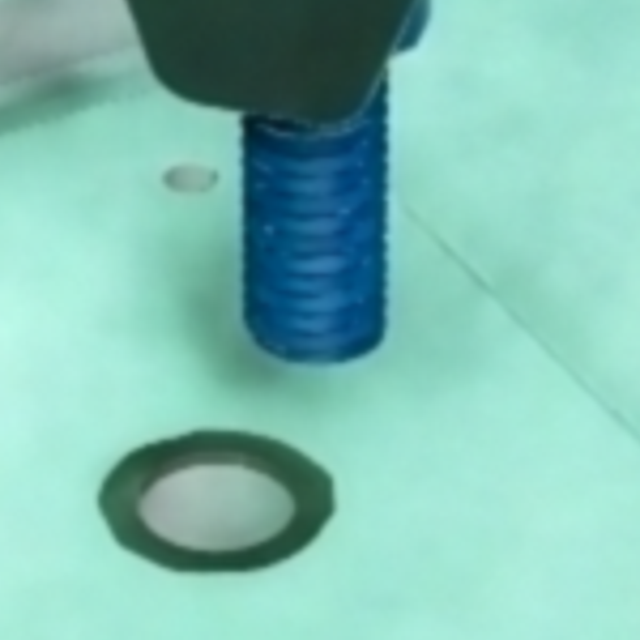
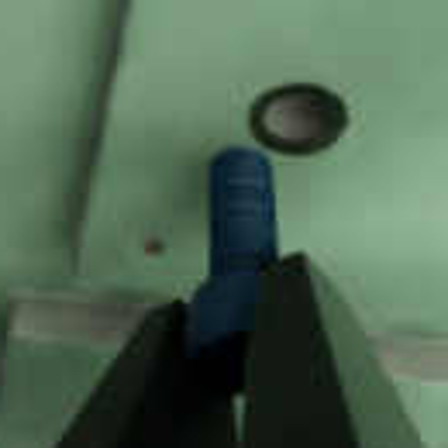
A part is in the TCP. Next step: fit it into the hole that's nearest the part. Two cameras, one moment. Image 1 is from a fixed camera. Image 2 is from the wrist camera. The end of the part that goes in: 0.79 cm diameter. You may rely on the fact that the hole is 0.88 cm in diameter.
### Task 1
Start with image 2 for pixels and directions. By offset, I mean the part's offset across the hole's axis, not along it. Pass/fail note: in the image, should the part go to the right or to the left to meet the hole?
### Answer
To the right

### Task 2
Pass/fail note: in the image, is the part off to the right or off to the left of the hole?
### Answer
Off to the left
